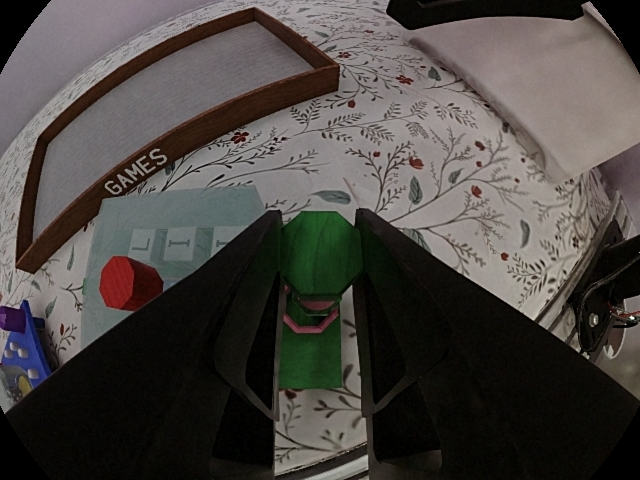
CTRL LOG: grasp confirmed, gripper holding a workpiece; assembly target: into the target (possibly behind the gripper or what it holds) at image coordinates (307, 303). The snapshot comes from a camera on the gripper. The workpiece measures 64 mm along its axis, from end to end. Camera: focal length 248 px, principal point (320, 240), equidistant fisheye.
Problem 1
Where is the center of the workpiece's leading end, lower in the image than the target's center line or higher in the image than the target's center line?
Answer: higher

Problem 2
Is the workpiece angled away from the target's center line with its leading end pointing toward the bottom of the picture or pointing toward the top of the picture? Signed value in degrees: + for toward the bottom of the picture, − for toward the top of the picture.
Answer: 4

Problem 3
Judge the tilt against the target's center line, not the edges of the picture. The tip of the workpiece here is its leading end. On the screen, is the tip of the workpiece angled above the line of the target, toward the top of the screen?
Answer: No

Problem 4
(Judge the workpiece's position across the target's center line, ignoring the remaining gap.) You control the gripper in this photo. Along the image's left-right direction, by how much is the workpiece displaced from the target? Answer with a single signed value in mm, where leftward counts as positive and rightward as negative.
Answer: -5.0 mm

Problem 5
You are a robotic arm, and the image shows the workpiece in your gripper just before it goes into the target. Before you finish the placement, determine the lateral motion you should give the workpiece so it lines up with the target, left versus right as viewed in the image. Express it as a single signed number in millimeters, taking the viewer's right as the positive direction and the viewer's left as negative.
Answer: -5.0 mm
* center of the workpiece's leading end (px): (317, 293)
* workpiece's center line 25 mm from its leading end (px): (317, 283)
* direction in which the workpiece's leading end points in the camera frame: [-0.02, 0.37, 0.93]
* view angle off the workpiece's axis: 9°
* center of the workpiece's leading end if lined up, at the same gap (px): (306, 301)
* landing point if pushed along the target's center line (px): (317, 296)
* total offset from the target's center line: 6.3 mm
